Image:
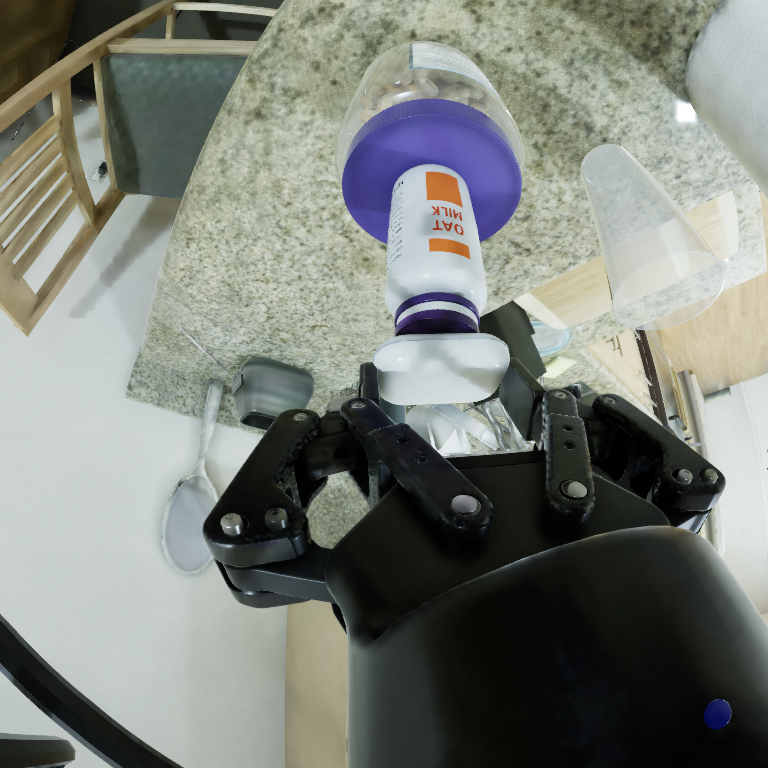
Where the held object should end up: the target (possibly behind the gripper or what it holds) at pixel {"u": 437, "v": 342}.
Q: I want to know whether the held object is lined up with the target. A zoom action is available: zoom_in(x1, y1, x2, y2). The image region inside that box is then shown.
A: zoom_in(330, 250, 510, 430)
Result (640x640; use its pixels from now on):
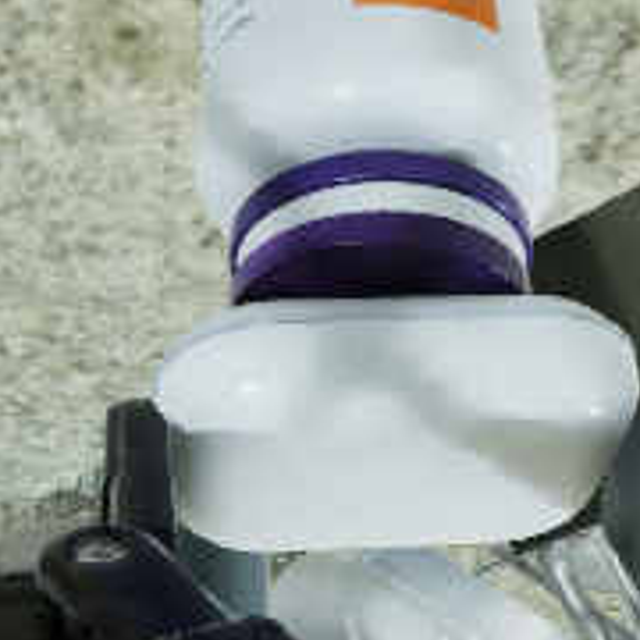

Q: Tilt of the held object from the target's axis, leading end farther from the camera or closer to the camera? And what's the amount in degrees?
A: Farther, 4°

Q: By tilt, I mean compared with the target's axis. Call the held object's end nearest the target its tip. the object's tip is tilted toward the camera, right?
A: no

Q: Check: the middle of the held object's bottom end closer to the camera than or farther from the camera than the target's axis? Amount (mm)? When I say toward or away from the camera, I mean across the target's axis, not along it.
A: Farther, 5.1 mm

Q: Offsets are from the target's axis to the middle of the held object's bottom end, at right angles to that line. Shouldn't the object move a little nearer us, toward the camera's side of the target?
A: Yes
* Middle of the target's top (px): (380, 329)
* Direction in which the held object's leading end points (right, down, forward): [-0.04, -0.88, 0.48]
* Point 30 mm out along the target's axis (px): (385, 551)
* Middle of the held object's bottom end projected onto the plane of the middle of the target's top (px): (384, 348)
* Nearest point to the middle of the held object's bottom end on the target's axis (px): (381, 349)
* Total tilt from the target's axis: 6°
